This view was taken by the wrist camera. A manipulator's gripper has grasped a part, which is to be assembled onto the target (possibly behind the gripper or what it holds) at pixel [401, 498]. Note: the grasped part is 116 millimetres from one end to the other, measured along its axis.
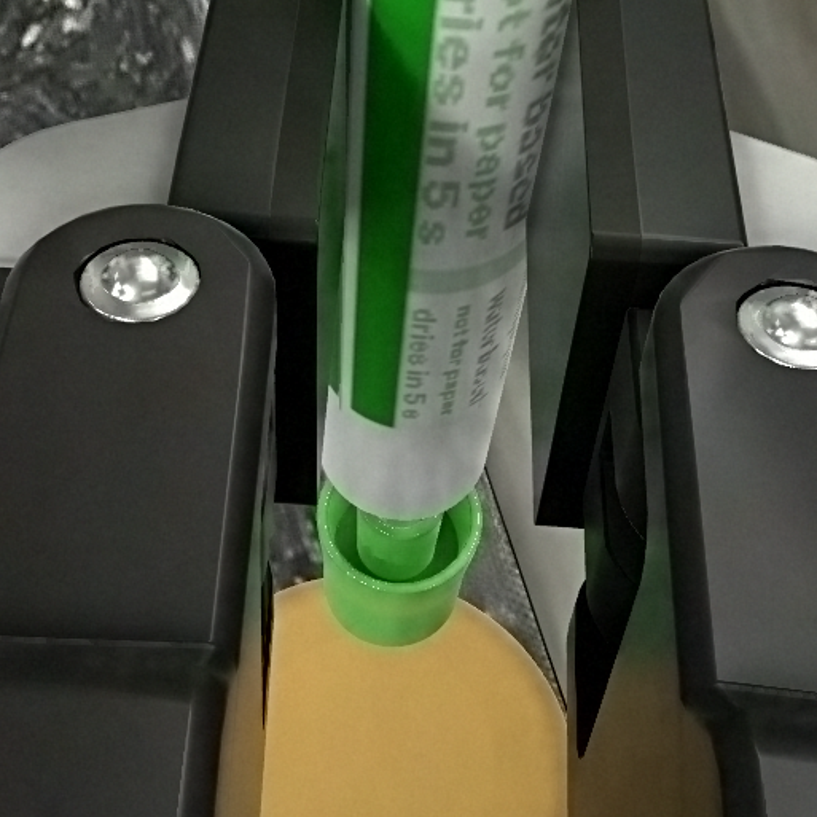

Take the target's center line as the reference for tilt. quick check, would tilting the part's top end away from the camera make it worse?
yes
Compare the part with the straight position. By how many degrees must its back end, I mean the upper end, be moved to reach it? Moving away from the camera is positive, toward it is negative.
-3°
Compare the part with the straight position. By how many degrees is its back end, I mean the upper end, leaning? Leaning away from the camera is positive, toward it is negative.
+3°
